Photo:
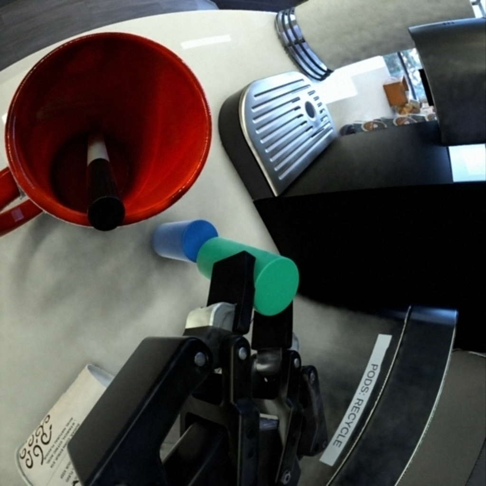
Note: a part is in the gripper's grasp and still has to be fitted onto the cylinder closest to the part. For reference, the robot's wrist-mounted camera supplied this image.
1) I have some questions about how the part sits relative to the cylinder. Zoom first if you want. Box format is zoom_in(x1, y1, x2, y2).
zoom_in(170, 150, 360, 340)
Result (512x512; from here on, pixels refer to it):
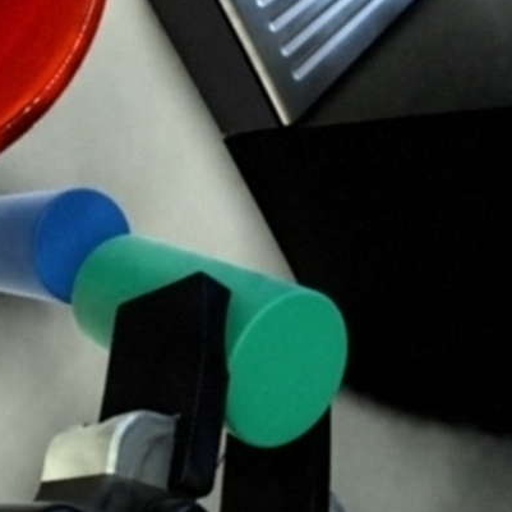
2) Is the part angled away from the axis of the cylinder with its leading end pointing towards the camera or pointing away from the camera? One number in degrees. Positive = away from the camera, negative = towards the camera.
5
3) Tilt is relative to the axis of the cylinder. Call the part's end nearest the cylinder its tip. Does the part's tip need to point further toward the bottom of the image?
Yes
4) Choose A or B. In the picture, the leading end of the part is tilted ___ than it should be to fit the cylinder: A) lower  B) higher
B
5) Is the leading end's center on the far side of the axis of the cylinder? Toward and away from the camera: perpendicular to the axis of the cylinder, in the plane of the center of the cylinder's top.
yes
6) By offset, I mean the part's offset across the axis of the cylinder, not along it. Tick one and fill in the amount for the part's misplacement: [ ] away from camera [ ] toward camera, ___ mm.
Away from camera, 7 mm
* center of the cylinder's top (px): (85, 247)
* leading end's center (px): (125, 293)
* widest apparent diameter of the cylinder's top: 118 px
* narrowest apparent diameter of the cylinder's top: 99 px
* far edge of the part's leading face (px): (174, 297)
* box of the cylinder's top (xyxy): [33, 187, 133, 305]
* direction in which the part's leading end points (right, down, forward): [-0.57, -0.18, 0.80]
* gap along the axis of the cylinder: 0.010 m
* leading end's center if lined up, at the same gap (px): (106, 248)
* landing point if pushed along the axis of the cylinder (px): (104, 290)
